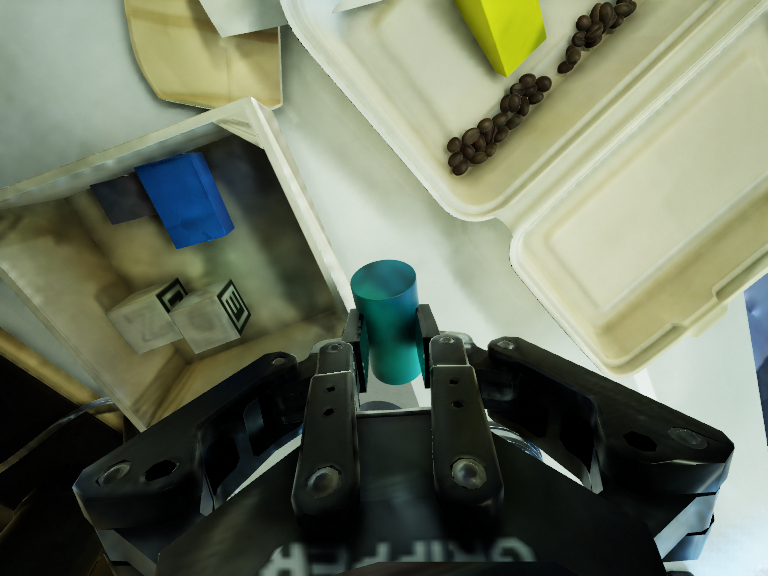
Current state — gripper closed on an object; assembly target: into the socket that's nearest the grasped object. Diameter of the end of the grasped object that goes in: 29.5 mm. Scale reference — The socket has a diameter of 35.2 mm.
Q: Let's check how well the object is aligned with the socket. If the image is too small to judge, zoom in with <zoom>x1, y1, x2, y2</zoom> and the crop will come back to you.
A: <zoom>260, 220, 580, 540</zoom>
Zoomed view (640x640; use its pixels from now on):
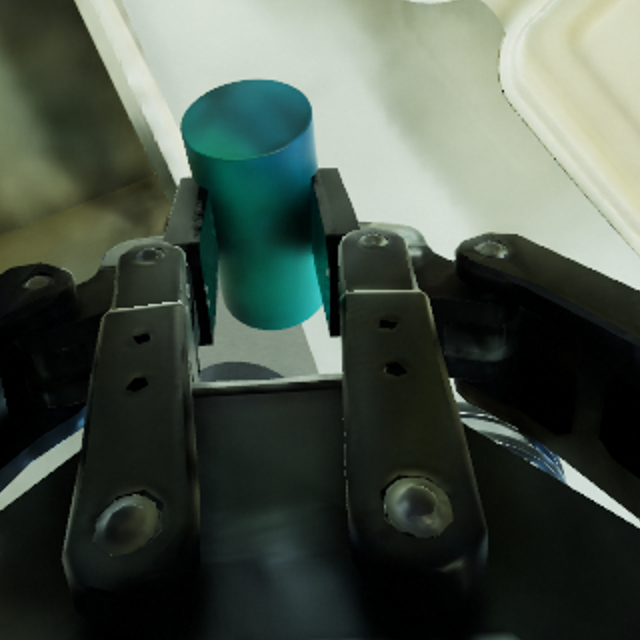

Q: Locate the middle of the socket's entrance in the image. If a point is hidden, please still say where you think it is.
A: (243, 403)

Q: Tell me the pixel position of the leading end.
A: (275, 285)

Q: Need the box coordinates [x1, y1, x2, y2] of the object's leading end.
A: [222, 245, 328, 331]

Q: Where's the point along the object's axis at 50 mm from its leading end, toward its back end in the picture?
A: (250, 145)

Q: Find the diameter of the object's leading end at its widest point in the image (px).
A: 107 px

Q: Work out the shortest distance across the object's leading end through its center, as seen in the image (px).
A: 85 px

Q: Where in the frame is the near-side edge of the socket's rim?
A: (235, 451)

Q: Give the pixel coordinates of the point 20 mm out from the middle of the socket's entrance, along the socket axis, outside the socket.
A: (253, 345)

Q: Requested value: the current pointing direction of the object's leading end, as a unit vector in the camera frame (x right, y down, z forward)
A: [0.14, 0.78, 0.62]

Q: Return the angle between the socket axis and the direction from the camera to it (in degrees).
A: 48°

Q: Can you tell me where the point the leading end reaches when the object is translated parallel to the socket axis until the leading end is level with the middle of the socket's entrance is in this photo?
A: (257, 391)

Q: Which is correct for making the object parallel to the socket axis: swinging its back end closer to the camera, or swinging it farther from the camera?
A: Farther

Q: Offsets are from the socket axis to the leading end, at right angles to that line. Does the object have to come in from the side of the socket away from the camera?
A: Yes

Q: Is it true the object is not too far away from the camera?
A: No

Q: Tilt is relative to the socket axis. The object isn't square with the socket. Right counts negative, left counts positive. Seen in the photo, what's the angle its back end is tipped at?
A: 13°

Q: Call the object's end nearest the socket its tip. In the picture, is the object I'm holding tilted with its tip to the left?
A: No

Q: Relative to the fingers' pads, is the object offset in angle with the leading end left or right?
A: Right

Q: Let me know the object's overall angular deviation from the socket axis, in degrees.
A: 24°
